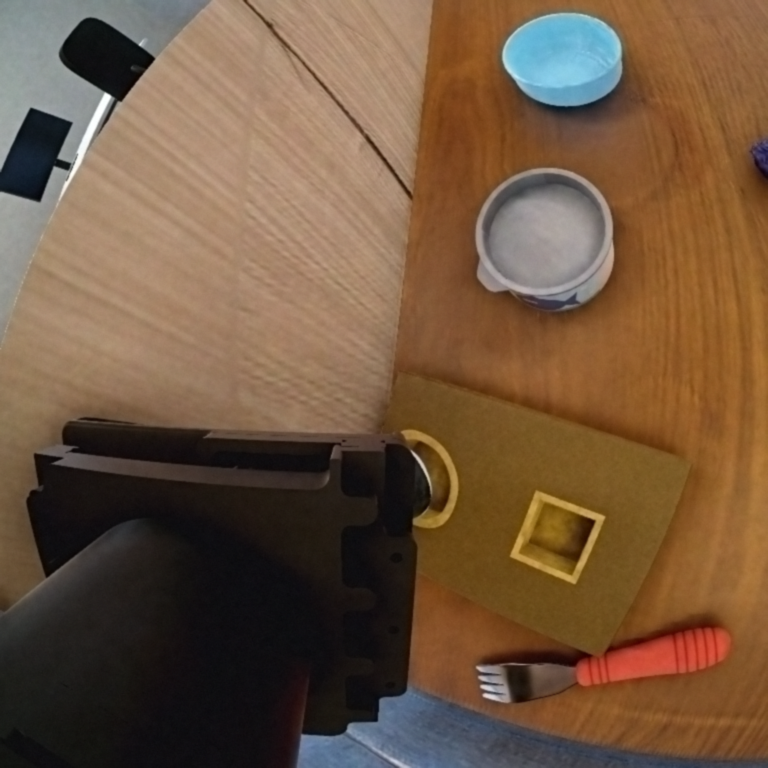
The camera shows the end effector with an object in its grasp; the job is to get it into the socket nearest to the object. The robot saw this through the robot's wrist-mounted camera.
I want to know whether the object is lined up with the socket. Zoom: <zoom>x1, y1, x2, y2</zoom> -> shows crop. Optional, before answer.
<zoom>320, 420, 490, 590</zoom>
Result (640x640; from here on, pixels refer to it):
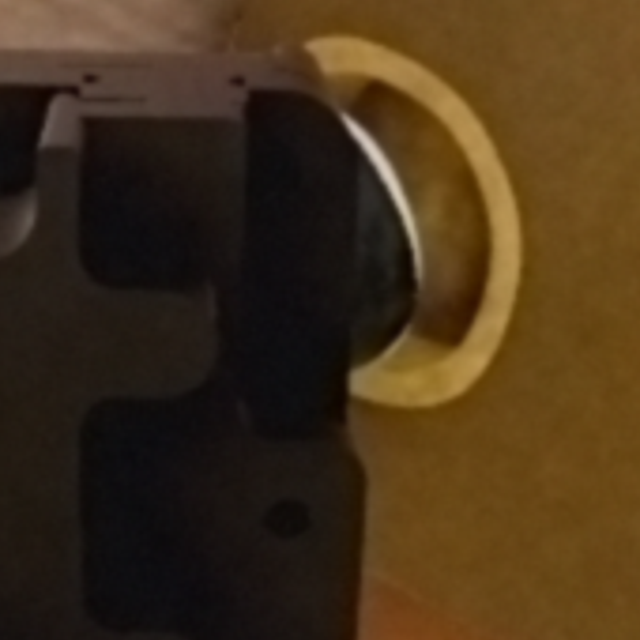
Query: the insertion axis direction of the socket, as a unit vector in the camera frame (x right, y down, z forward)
[0.56, 0.10, 0.82]
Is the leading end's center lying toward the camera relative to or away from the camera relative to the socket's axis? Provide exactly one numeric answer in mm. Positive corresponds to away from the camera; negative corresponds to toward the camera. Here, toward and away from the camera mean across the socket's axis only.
0.2
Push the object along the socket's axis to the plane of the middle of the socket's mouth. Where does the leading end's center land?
(368, 219)
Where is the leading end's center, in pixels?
(340, 225)
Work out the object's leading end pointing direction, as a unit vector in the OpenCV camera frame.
[0.78, -0.04, 0.63]
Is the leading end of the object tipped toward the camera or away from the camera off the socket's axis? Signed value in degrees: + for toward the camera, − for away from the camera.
18
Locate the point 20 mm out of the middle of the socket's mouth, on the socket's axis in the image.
(288, 239)
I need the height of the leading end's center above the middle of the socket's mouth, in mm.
7.2 mm
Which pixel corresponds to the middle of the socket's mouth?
(370, 221)
